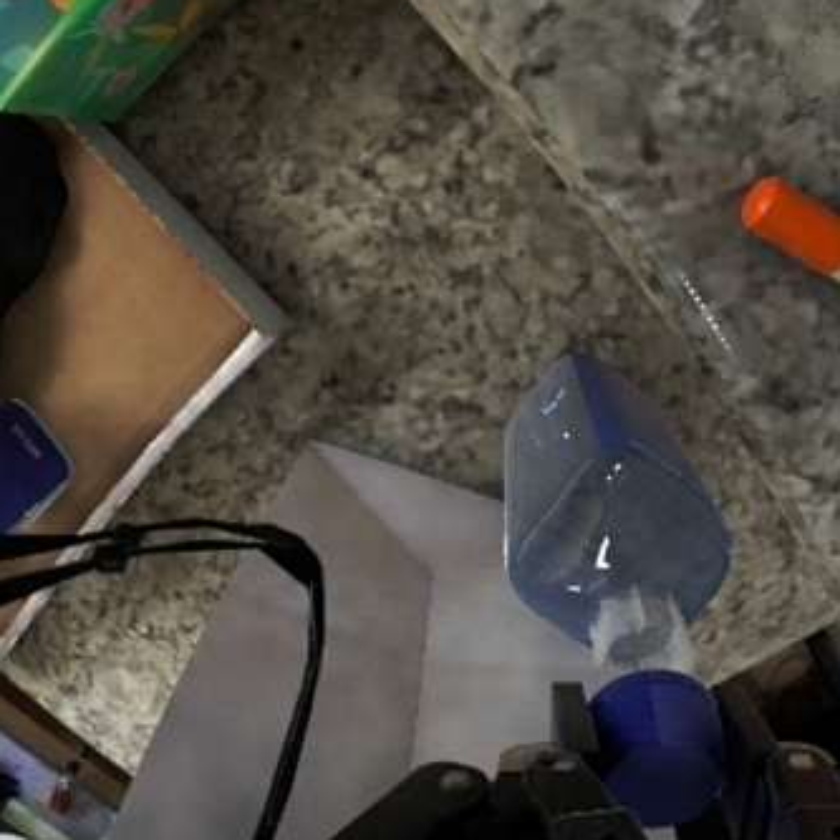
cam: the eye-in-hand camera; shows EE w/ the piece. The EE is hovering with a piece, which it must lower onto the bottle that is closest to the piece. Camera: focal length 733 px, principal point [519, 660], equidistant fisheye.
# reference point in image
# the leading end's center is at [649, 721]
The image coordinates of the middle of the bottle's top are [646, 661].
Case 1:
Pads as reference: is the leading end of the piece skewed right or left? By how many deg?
0 degrees
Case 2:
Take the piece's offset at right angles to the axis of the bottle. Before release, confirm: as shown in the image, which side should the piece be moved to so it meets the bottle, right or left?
Right
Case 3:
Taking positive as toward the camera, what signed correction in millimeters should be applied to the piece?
-4.7 mm
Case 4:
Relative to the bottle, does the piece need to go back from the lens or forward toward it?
Back from the lens, 4.7 mm.
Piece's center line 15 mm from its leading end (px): [657, 767]
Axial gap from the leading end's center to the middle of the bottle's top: 26.5 mm
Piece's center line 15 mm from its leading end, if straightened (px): [658, 769]
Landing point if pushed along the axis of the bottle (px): [634, 650]
